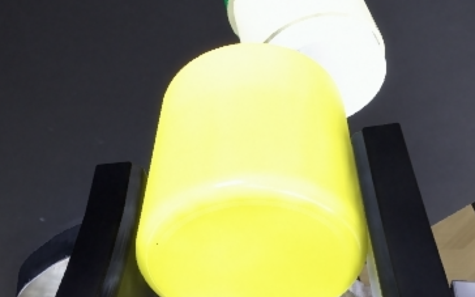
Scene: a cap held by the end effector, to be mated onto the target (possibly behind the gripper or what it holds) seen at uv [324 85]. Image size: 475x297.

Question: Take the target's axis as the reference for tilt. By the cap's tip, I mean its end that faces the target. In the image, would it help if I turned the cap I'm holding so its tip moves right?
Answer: No
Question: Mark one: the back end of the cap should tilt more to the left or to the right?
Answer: right
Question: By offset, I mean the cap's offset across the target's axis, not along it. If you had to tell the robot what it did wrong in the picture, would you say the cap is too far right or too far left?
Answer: I'd say it's too far left.
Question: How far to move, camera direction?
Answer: 6.1 mm away from the camera.
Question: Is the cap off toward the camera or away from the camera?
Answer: toward the camera
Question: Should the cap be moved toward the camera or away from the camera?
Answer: away from the camera
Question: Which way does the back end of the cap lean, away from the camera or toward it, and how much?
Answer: Toward the camera, 10 degrees.
